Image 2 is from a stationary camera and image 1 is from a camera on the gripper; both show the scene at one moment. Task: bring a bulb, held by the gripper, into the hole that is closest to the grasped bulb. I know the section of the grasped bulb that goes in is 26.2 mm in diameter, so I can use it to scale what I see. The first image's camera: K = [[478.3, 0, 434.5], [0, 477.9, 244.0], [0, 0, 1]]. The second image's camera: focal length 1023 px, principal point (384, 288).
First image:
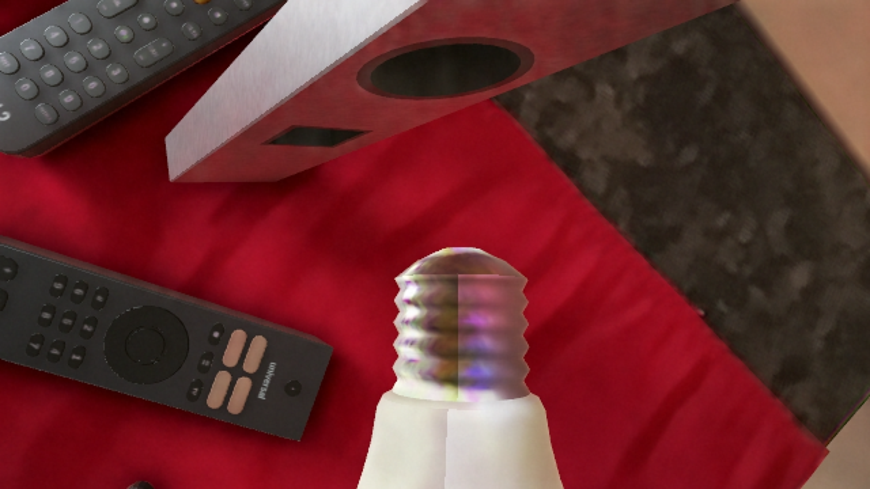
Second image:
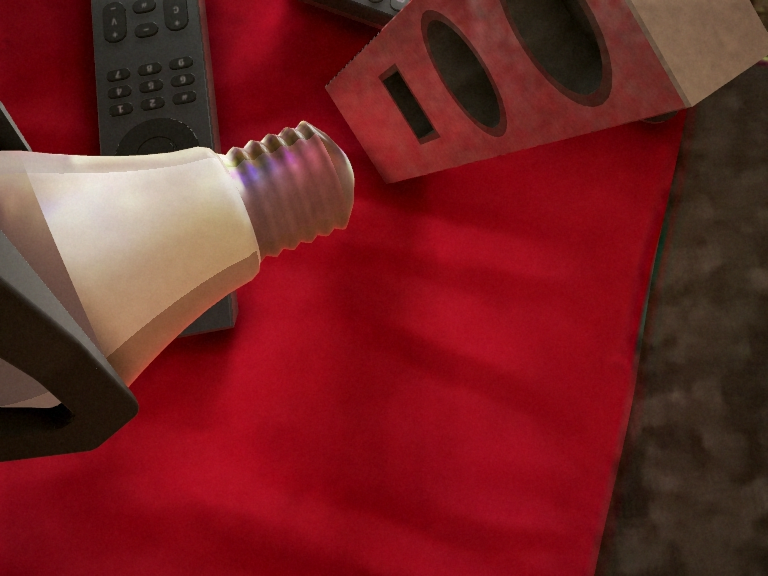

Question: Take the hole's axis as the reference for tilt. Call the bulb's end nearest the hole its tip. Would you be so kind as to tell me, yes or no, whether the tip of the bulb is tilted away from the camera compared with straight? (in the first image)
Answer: Yes
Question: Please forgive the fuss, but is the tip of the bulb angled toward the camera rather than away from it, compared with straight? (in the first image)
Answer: No
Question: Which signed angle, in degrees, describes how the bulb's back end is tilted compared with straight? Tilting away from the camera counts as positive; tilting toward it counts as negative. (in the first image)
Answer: -11°
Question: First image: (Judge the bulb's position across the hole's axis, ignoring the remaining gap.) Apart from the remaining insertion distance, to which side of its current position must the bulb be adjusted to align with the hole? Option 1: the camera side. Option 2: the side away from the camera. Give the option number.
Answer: 1
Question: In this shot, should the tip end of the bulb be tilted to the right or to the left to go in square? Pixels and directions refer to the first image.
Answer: It should be tilted to the left.
